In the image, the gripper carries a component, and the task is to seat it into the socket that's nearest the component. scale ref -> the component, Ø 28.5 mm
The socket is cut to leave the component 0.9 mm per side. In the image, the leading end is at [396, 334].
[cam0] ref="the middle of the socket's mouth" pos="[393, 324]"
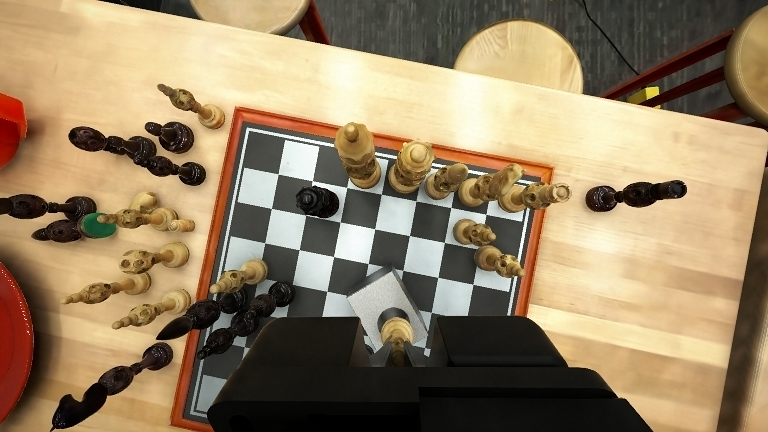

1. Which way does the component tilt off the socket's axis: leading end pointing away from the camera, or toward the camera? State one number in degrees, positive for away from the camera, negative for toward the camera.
13.3

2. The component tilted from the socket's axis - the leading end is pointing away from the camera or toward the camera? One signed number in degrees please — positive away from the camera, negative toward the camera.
13.3

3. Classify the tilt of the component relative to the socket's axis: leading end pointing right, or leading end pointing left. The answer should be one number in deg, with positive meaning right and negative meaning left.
0.6

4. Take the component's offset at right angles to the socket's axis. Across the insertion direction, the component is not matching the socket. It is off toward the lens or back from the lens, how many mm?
Back from the lens, 4.1 mm.

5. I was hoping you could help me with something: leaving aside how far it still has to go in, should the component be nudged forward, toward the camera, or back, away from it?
forward

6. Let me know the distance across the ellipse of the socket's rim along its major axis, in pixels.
34 px

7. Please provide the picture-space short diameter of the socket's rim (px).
33 px

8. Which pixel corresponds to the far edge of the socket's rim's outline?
[394, 341]

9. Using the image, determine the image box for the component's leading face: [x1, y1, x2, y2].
[380, 316, 413, 353]

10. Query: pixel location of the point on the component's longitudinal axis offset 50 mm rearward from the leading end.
[397, 353]

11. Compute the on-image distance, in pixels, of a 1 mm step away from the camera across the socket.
1.1

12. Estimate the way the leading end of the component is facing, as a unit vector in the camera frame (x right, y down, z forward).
[0.04, 0.25, 0.97]

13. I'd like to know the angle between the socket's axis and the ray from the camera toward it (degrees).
23.8°

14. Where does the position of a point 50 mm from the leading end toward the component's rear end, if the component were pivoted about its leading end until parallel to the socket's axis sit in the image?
[400, 372]

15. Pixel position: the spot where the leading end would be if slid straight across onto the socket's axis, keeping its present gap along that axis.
[394, 330]
